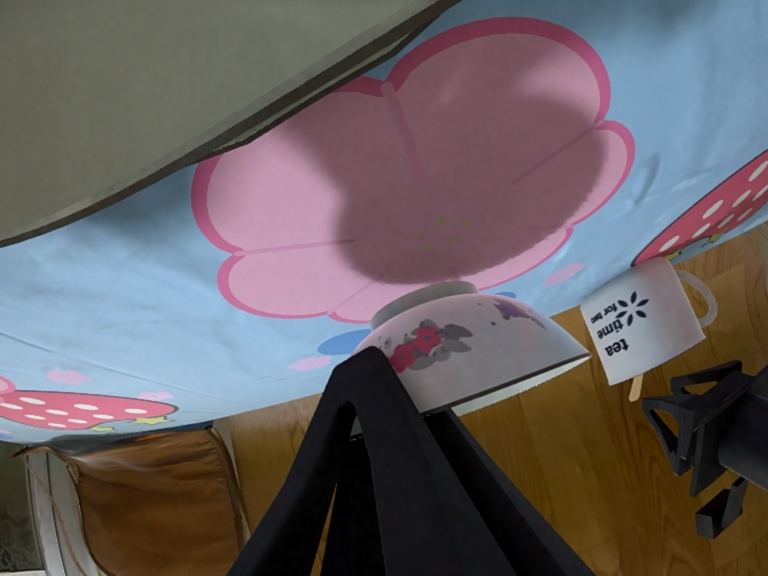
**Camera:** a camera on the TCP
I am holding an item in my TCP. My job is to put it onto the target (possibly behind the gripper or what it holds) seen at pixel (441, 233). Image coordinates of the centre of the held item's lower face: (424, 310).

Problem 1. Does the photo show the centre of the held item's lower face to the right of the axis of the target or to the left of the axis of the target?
Left

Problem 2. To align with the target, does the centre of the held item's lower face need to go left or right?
Right

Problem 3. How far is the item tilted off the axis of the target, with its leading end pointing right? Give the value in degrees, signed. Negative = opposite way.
-1.5

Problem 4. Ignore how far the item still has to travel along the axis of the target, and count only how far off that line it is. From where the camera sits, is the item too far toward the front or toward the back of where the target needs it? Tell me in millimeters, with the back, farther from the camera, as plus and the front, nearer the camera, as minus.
+11.2 mm

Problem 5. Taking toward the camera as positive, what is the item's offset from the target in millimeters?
-11.2 mm

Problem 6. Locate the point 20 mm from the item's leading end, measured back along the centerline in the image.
(443, 363)

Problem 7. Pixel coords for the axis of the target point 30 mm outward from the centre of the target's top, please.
(472, 312)

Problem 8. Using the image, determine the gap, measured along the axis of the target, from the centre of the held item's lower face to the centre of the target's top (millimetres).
20.2 mm

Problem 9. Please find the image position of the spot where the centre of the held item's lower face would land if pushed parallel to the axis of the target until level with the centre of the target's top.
(408, 261)
